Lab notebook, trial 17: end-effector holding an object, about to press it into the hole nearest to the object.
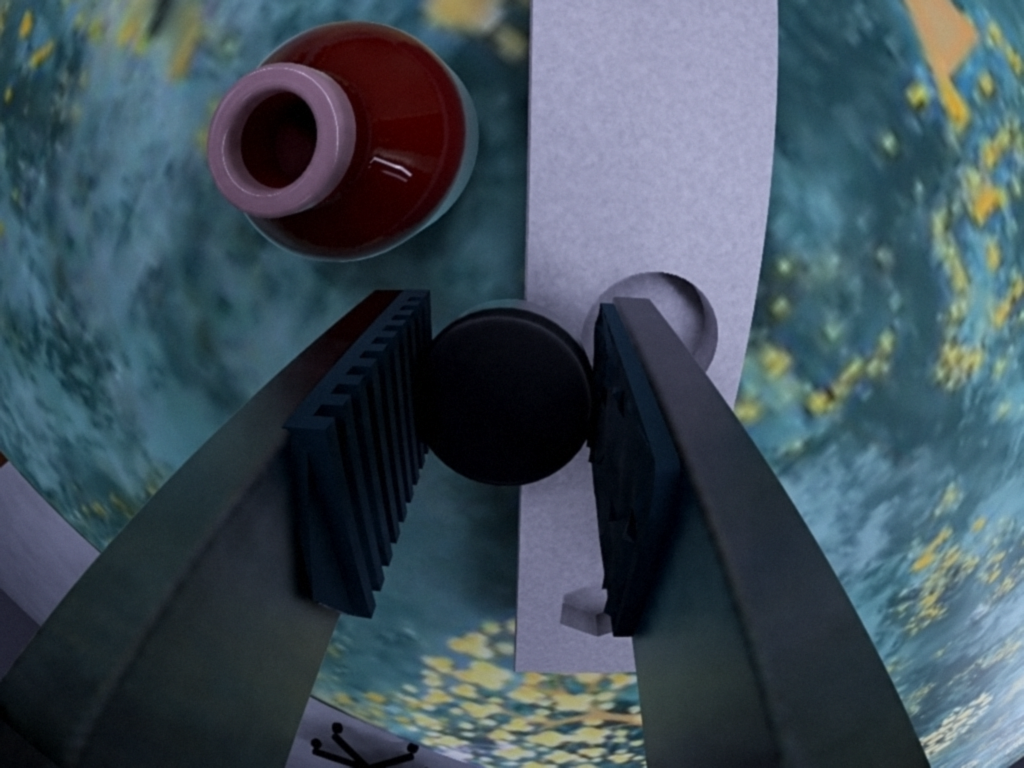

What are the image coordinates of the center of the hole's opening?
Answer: (651,341)
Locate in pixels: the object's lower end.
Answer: (508,380)
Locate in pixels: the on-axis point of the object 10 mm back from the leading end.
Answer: (505,396)
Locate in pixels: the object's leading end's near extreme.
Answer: (487,301)
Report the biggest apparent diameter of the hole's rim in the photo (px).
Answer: 140
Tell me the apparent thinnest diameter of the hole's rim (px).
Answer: 129
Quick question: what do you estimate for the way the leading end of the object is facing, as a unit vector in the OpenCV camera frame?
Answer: [0.05, -0.23, 0.97]
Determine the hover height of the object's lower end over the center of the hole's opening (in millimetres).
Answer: 13.7
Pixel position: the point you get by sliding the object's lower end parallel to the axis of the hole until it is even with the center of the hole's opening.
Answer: (513,348)
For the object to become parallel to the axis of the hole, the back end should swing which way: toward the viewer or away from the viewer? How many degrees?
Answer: 12° away
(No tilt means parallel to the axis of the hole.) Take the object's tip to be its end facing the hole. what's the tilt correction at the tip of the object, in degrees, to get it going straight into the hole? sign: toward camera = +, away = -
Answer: +12°
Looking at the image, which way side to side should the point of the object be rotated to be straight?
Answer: Right
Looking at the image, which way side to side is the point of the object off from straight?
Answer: Left
